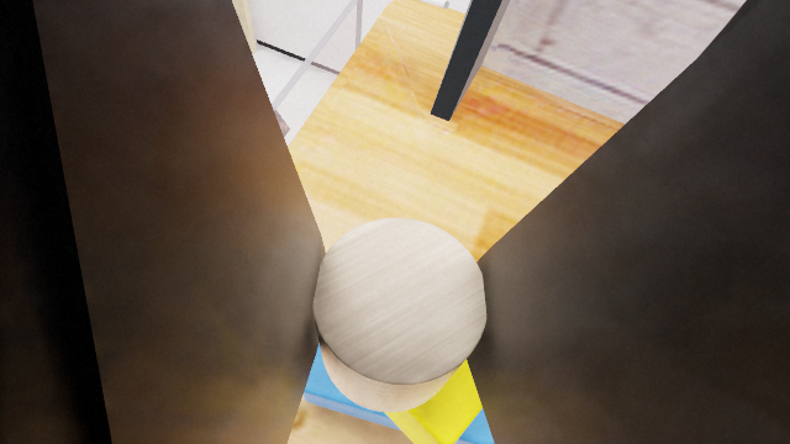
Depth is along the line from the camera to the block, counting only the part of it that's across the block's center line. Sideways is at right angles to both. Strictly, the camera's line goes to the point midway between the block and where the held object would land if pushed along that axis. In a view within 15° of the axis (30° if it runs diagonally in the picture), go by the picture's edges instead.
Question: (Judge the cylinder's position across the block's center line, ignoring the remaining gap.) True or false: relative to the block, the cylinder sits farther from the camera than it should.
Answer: False
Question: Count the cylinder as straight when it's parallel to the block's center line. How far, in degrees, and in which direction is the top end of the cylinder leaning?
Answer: 2° to the left
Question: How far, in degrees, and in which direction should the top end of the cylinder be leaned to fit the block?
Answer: 2° to the right
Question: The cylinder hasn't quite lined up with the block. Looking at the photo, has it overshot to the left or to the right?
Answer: It has overshot to the left.
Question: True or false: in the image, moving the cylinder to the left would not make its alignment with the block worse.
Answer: False
